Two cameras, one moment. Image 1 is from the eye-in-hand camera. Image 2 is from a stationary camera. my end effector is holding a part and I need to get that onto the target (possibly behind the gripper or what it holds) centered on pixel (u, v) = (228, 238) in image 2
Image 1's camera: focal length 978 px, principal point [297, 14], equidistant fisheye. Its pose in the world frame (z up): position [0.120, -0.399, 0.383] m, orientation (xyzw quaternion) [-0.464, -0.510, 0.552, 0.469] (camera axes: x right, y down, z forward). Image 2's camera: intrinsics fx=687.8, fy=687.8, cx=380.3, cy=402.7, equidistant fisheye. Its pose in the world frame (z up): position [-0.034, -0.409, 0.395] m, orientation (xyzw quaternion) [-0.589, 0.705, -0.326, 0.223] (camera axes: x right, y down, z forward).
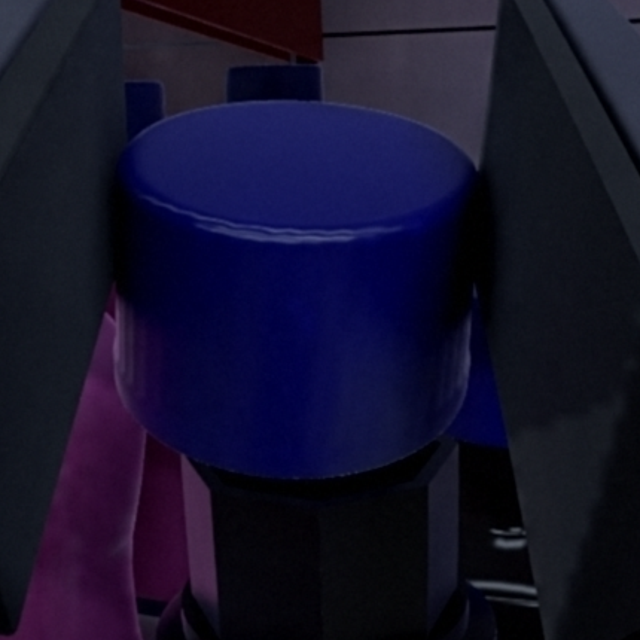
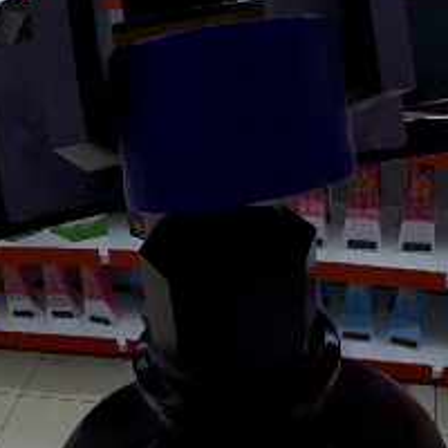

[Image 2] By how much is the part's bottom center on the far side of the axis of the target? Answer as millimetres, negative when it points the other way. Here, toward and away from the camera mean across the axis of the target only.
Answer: 0.7
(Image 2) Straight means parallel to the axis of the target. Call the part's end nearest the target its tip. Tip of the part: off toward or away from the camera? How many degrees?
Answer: Toward, 16°
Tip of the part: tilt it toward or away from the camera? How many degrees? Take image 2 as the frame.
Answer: Away, 16°
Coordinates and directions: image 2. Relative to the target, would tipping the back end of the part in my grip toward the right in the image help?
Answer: Yes
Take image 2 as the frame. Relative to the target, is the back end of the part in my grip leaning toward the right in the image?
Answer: No
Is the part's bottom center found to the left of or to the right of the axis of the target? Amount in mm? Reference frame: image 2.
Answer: 2.0 mm right
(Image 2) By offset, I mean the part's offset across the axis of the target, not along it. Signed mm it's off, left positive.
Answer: -2.0 mm
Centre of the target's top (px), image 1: [320, 448]
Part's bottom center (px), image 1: [291, 368]
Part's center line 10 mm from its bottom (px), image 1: [295, 262]
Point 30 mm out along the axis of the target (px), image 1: [307, 92]
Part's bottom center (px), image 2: [241, 183]
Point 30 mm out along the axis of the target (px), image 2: [218, 4]
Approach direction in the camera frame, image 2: [-0.07, 0.72, 0.69]
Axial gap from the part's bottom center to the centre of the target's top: 7.4 mm
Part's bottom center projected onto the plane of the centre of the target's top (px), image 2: [243, 234]
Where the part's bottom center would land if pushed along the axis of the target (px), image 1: [294, 451]
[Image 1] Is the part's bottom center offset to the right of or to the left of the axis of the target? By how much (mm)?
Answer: 2.1 mm left
